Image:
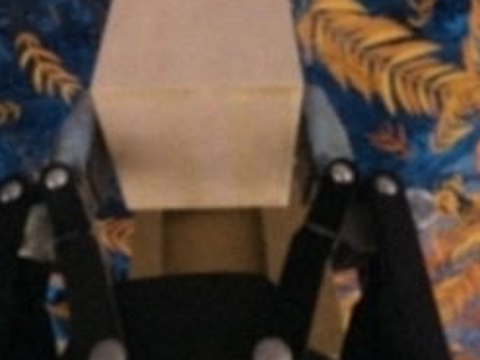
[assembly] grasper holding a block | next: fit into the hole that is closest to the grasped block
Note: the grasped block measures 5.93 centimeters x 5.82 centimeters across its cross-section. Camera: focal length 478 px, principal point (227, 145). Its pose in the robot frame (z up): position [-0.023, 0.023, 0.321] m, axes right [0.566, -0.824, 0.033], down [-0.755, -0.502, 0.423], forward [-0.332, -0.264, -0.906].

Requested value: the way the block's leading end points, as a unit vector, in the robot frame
[-0.73, -0.54, -0.41]
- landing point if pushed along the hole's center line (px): (215, 257)
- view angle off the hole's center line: 29°
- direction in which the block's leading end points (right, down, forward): [0.02, 0.65, 0.76]

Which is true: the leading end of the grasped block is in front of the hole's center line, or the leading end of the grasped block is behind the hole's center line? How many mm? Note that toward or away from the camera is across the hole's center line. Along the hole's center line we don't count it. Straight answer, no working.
in front, 5.9 mm

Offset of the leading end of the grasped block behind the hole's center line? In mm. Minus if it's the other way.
-5.9
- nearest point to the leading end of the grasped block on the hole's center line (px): (205, 137)
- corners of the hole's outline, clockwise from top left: (161, 205), (262, 200), (272, 296), (156, 302)

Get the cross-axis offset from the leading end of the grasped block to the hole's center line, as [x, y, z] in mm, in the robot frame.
[1.4, 2.2, -5.4]
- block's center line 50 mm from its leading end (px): (200, 50)
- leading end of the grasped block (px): (208, 148)

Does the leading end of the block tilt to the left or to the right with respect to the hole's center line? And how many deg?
0°

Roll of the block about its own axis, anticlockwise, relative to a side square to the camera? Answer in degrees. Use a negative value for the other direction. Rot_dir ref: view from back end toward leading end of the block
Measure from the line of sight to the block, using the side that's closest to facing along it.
-4

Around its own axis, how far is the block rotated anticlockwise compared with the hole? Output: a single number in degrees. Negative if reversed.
-2

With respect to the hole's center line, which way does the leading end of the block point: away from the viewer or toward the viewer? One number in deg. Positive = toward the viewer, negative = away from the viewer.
0
